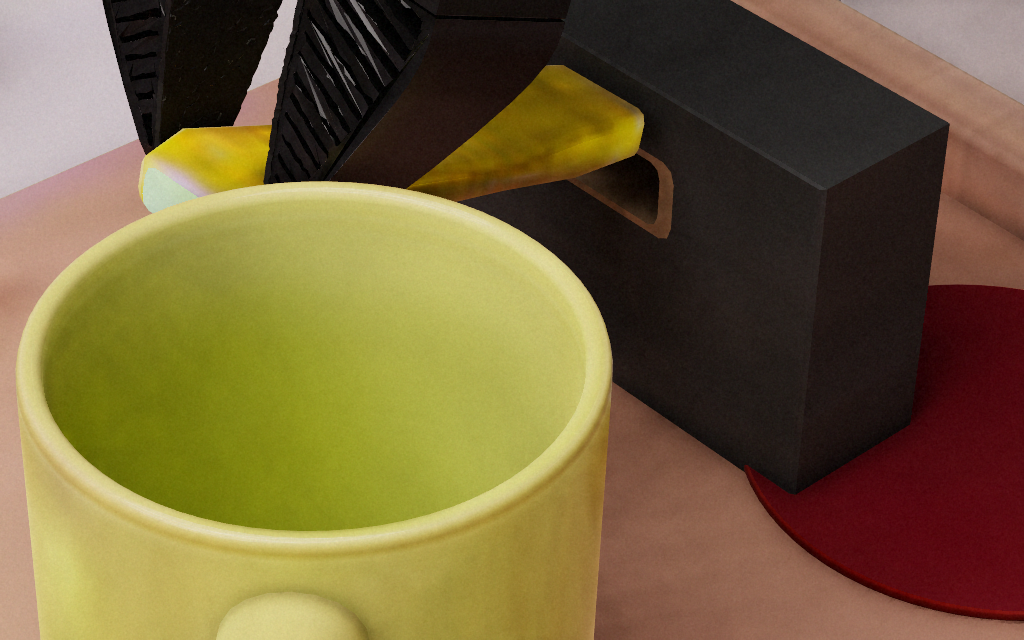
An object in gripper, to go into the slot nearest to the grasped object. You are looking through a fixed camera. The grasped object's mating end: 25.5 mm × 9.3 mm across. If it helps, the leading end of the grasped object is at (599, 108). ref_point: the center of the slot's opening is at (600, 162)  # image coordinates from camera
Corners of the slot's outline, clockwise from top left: (544, 96), (660, 168), (656, 229), (542, 157)
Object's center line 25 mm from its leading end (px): (496, 128)
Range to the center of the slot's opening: 53.0 cm
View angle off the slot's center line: 54.2°
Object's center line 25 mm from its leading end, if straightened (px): (489, 162)
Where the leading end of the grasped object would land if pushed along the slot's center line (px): (613, 101)
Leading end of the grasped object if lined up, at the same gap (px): (586, 169)
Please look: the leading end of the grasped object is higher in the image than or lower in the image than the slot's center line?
Higher
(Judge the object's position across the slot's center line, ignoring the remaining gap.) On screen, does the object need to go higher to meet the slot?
No
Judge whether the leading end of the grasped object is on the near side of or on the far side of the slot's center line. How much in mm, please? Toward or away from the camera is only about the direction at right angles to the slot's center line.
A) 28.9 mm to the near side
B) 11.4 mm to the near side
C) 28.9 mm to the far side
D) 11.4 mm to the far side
B
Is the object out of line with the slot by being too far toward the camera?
Yes
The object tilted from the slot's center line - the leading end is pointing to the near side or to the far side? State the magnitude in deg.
Far side, 11.1°
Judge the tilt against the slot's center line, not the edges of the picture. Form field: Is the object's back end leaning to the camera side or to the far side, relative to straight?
The back end leans 11.1° to the camera side.
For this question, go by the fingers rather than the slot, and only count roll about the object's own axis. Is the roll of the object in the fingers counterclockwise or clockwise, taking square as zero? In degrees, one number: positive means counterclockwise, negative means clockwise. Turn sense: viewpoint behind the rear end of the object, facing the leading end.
-0.8
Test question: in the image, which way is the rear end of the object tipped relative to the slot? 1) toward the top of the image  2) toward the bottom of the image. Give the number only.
1
